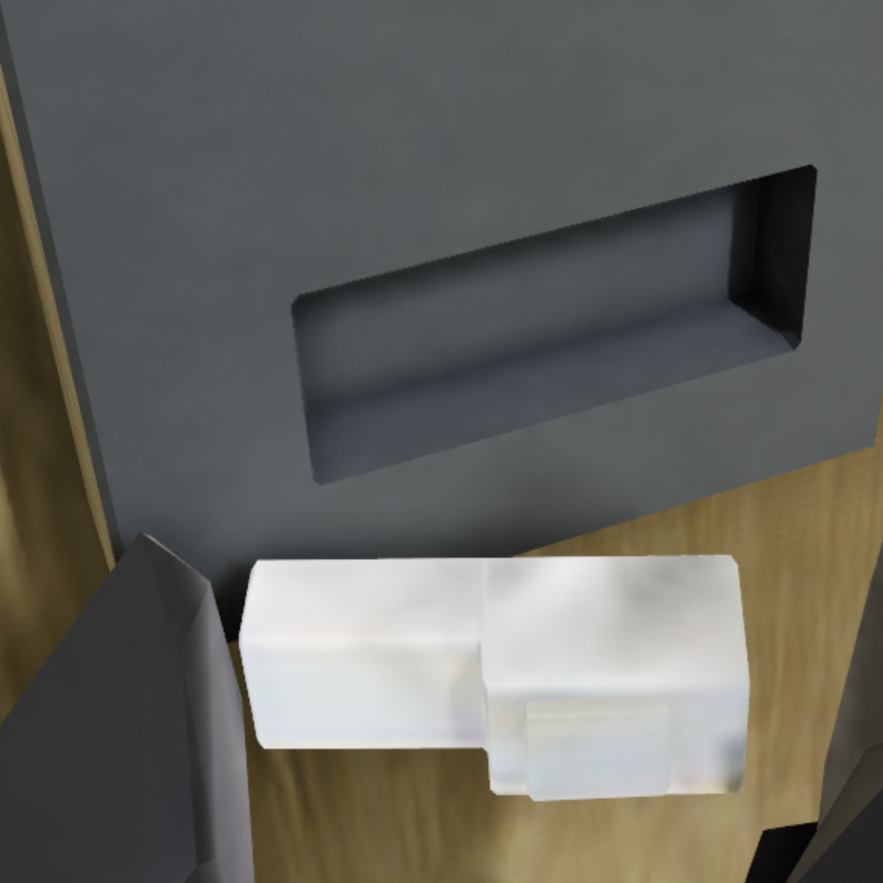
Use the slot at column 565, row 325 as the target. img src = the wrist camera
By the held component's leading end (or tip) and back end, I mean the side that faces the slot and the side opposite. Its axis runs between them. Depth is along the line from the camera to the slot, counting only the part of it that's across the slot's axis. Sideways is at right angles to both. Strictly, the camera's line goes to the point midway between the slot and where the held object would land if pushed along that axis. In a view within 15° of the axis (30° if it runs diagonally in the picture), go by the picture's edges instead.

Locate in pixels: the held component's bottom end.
(496, 610)

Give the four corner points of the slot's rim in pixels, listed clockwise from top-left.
(289, 297), (818, 162), (800, 348), (314, 487)

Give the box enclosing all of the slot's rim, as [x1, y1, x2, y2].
[289, 162, 818, 487]

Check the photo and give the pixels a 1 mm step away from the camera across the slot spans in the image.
13.1

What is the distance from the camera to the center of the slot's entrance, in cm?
10.0 cm

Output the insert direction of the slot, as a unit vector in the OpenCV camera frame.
[-0.36, -0.57, 0.74]

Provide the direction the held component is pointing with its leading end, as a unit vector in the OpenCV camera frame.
[0.03, -0.62, 0.79]

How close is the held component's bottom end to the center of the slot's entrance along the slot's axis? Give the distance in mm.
8 mm

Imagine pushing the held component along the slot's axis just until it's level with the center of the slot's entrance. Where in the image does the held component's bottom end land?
(447, 517)

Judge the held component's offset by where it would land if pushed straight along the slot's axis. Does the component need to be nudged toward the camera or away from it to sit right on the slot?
Toward it

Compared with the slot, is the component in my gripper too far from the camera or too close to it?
It's too far from the camera.

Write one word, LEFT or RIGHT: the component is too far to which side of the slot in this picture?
LEFT

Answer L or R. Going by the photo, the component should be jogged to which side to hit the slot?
R

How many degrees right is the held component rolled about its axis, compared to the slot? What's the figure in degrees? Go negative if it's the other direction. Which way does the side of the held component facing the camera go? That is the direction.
-1

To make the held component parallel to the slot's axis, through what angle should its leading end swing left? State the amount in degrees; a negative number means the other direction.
21

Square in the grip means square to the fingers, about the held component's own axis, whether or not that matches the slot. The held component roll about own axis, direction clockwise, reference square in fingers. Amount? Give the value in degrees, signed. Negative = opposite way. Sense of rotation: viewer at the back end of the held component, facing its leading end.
-1

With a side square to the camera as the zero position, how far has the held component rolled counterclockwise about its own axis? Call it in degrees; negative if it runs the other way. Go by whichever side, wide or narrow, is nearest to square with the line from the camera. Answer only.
4
